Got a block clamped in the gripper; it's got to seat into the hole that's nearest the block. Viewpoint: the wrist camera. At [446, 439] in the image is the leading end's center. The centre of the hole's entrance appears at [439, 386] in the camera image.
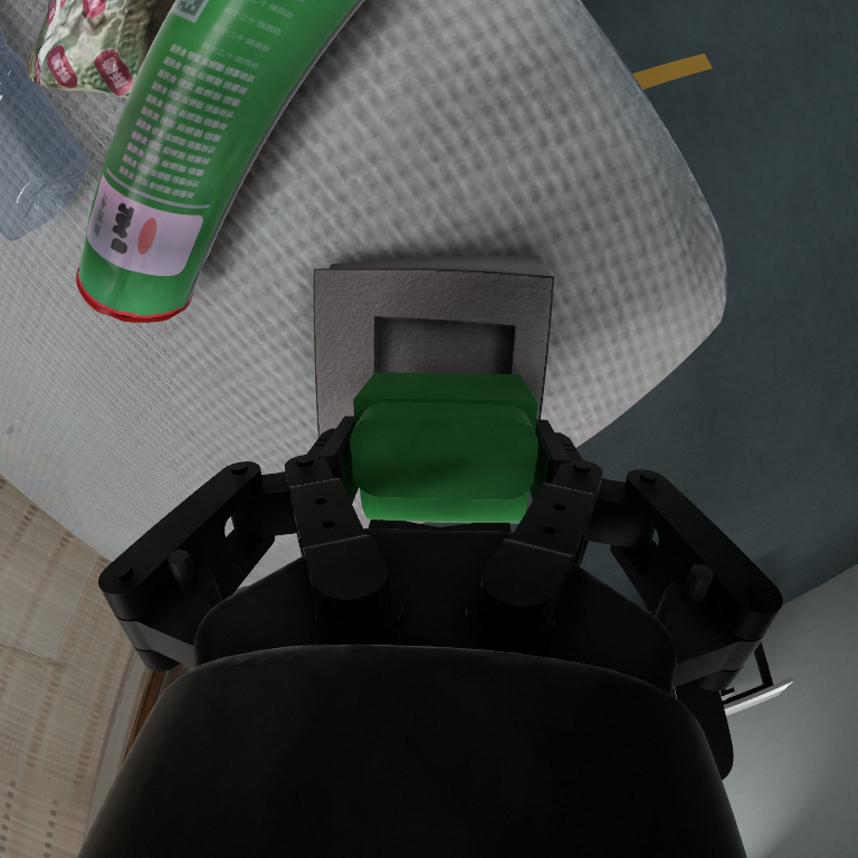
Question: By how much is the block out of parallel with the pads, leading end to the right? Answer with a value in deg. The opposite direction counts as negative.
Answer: 0

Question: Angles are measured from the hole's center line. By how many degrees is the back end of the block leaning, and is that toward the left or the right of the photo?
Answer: 10°, toward the right.

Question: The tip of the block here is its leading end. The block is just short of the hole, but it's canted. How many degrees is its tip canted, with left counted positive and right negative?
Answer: +10°

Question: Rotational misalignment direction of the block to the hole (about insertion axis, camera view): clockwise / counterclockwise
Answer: counterclockwise

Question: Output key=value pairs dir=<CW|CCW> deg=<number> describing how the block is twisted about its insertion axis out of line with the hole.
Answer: dir=CCW deg=2

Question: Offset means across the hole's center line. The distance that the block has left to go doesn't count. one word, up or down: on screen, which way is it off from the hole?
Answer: down

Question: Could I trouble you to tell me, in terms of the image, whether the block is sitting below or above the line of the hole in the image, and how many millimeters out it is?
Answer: Below, 19.9 mm

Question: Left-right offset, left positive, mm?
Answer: -5.8 mm

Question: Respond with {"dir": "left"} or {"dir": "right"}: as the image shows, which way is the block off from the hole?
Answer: {"dir": "right"}
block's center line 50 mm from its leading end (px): [443, 497]
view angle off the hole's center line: 19 deg
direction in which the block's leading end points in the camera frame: [0.06, -0.35, 0.93]
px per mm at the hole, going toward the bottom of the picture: 2.2
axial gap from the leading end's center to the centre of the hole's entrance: 11.7 mm
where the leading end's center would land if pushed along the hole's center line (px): [451, 430]
